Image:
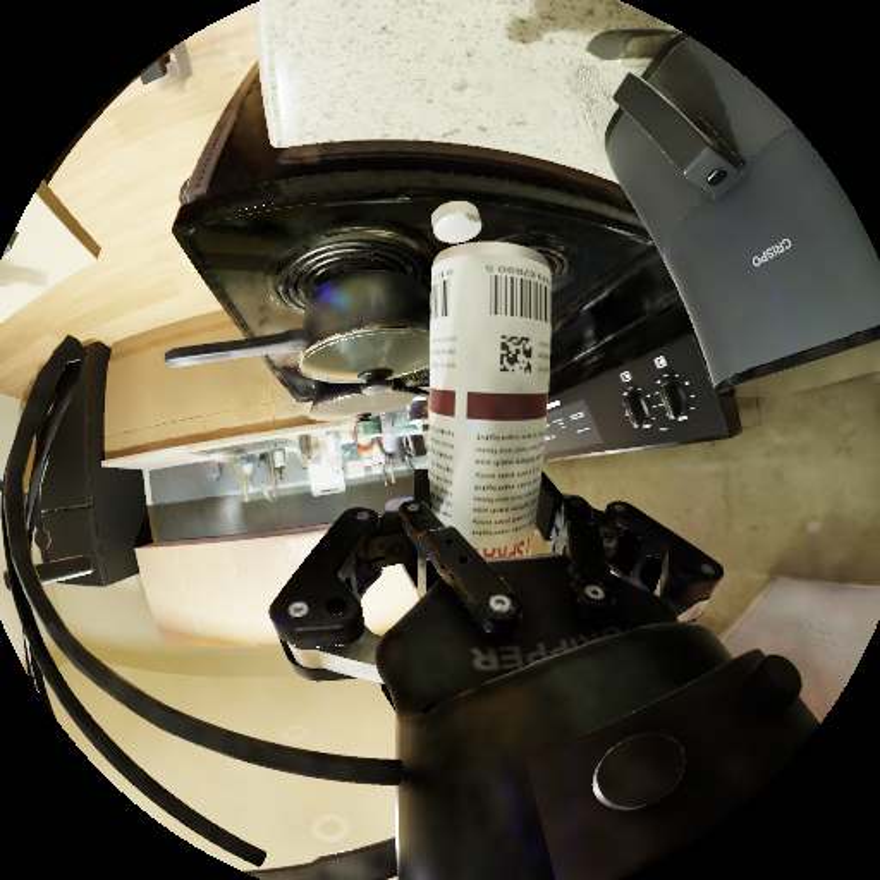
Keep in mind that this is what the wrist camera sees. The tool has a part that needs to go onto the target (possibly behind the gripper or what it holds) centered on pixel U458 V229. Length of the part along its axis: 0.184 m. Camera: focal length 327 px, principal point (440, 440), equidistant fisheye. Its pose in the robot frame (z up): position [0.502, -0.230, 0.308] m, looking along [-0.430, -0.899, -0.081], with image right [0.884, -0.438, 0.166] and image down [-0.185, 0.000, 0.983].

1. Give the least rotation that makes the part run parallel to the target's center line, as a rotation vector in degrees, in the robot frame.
[-12, 17, 0]
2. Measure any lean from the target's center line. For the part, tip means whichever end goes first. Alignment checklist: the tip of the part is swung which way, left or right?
right
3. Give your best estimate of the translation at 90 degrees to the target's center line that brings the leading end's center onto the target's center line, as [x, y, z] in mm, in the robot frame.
[-13.8, -10.9, 0.0]
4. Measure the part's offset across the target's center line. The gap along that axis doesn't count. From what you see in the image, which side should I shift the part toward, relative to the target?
The left
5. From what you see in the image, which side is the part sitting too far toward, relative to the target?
The right
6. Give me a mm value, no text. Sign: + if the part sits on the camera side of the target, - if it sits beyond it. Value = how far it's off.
14
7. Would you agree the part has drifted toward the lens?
Yes
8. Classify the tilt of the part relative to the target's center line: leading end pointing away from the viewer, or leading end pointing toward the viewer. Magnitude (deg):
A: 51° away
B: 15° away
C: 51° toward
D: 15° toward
D
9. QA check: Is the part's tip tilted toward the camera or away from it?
The tip is tilted 15° toward the camera.
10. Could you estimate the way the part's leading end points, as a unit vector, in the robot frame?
[0.29, 0.20, -0.94]
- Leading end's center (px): (491, 260)
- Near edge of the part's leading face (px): (483, 240)
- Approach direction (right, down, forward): [-0.17, -0.98, 0.08]
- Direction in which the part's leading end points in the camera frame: [0.02, -0.97, -0.23]
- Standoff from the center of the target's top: 3.5 cm
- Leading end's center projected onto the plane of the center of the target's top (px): (474, 208)
